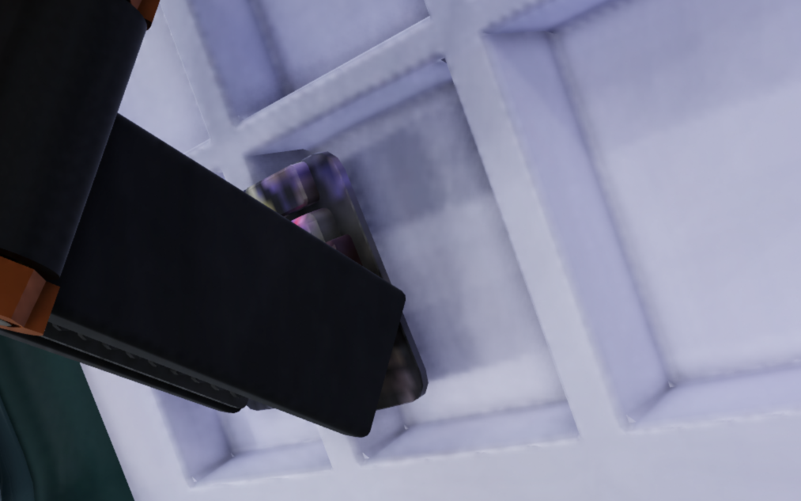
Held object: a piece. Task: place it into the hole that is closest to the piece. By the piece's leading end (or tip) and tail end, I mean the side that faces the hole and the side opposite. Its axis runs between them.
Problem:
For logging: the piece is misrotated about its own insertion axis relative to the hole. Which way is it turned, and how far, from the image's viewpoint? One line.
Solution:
counterclockwise 1.7 degrees
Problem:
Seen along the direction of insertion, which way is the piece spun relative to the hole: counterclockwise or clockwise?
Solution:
It's spun counterclockwise.
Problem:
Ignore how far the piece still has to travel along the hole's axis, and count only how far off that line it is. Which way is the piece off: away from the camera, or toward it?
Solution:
away
